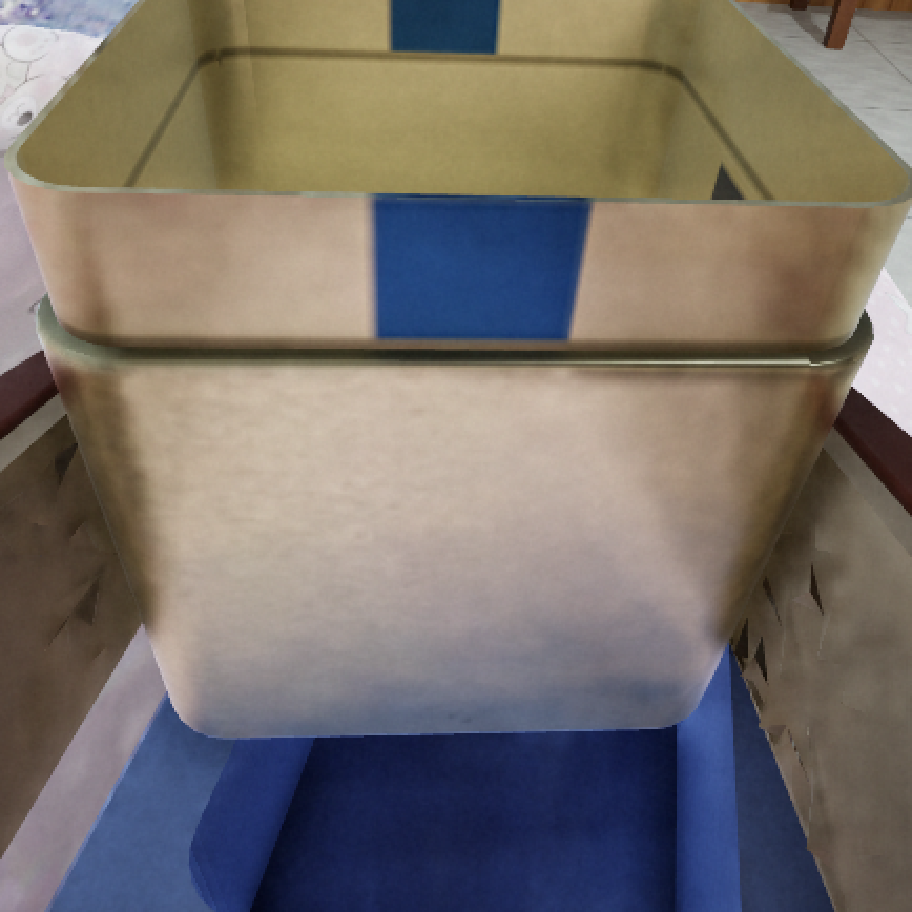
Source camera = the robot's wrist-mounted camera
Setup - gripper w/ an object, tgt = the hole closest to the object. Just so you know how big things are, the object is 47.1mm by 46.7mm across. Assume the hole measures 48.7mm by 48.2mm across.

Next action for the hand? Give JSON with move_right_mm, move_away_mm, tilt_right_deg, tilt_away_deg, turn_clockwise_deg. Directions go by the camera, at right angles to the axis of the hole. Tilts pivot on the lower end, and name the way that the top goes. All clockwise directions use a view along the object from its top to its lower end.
{"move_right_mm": 7.2, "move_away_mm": -12.6, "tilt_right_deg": -1, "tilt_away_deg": 2, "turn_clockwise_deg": 15}
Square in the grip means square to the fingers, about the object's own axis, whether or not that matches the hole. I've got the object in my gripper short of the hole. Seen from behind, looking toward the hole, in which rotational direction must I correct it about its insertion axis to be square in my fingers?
Clockwise
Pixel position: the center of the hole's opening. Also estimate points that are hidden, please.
[494, 704]
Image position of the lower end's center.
[436, 518]
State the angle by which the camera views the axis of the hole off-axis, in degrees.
29.5
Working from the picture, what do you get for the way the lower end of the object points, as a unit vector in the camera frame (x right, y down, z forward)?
[-0.05, 0.76, 0.64]
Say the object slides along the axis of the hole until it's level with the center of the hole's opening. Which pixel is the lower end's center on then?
[435, 598]
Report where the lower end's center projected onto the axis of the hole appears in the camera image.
[503, 626]
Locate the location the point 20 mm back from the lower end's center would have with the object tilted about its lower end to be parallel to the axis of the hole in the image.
[440, 370]
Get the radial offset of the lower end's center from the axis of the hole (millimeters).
14.5
